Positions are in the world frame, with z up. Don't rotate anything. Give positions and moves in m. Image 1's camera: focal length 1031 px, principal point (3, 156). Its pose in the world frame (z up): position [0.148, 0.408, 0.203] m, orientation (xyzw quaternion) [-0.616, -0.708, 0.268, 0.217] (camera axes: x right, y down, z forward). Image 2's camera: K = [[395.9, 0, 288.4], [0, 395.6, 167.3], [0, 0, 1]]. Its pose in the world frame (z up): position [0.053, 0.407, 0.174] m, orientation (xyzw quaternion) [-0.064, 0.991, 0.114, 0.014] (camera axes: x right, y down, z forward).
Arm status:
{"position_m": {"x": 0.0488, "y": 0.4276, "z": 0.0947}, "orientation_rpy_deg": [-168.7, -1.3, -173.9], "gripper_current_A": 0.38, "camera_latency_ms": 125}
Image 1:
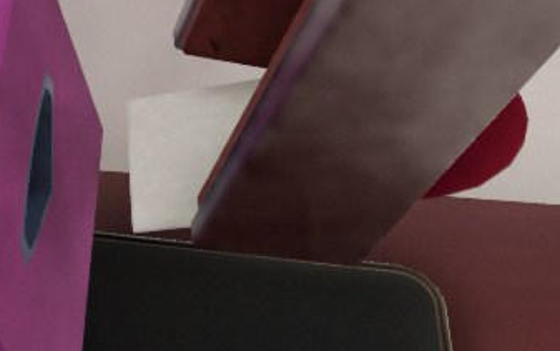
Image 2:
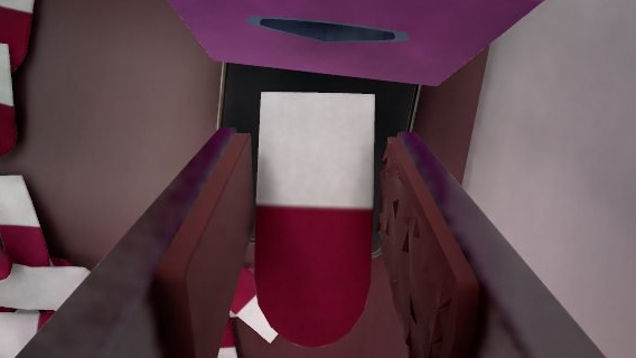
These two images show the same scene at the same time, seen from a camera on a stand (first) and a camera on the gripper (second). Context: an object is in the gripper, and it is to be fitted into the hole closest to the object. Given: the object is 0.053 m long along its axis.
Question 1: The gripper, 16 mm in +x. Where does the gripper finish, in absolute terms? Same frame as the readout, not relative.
{"x": 0.0648, "y": 0.4276, "z": 0.0947}

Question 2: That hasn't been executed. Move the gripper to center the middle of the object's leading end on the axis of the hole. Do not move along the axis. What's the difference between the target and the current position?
{"x": -0.0002, "y": -0.0001, "z": 0.0003}
